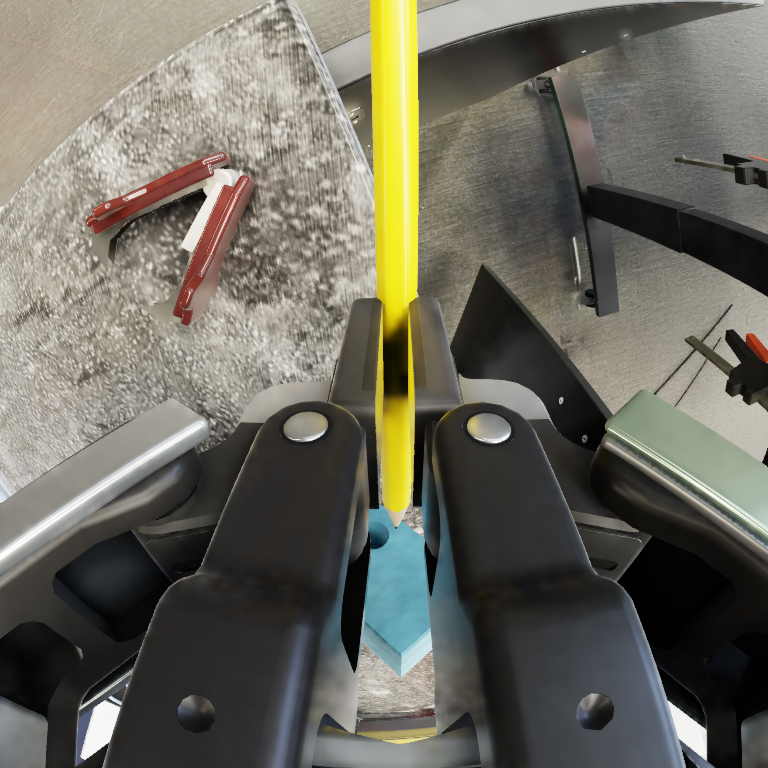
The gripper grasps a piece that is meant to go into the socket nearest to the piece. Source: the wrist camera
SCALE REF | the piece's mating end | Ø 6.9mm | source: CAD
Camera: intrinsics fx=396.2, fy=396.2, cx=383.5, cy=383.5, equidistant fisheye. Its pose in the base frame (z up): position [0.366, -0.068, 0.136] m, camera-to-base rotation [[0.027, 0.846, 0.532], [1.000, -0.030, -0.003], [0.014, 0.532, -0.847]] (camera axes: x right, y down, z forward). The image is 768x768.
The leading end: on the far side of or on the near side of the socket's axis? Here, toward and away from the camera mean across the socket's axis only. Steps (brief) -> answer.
Leading end at (396, 528), socket at (371, 535)
Gap along the axis ≈ 0.5 mm
Pushed straight in, it lands at (396, 529)
Its miss has a component of 4.3 px to the far side
Scale that way ≈ 2.5 px/mm
Offset = 4.3 / 2.5 = 1.7 mm
Answer: Far side
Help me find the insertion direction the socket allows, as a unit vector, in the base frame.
[1.00, 0.00, 0.00]
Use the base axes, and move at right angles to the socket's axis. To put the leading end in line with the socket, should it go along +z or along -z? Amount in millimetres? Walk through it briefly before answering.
Move right ≈ -7.8 mm, along [0.00, 1.00, -0.02]
Move to the far side ≈ -1.7 mm, along [0.00, -0.02, -1.00]
z: -7.8 × -0.02 + -1.7 × -1.0 = 1.9 mm
Answer: 1.9 mm +z
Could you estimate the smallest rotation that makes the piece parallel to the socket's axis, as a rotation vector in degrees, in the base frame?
[0, -1, 1]
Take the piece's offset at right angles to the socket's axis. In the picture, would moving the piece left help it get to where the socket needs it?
Yes
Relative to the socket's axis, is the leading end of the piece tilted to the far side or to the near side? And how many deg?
1° to the far side
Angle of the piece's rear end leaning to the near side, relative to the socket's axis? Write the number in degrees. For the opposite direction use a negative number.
1
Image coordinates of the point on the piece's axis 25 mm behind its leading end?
(396, 475)
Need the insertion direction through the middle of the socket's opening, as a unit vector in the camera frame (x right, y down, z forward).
[0.03, 0.85, 0.53]
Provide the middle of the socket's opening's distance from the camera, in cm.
12.7 cm
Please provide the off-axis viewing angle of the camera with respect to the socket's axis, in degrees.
36
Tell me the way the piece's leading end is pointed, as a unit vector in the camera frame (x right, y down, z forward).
[0.02, 0.83, 0.55]
